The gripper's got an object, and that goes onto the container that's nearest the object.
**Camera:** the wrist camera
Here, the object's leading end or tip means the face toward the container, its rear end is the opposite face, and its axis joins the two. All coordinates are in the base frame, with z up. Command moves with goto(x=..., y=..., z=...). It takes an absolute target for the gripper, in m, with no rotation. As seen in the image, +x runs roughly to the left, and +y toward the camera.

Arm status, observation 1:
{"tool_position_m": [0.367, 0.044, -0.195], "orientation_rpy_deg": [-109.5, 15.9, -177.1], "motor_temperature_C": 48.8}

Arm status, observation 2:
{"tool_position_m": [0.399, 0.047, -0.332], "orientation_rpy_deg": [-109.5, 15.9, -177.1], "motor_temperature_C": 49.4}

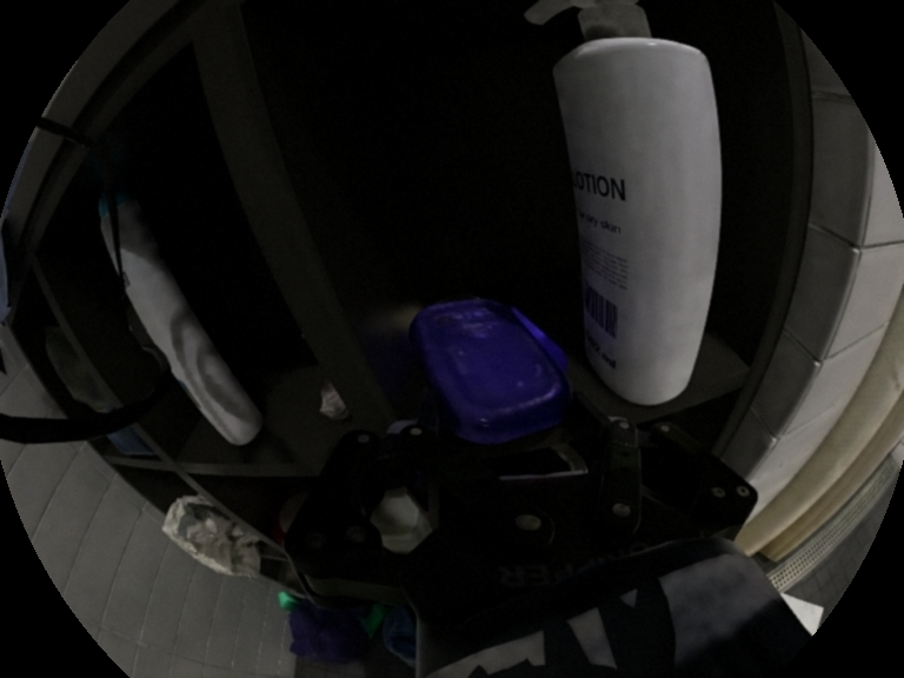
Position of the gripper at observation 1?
[0.367, 0.044, -0.195]

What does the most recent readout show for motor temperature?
49.4 C

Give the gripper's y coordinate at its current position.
0.047 m
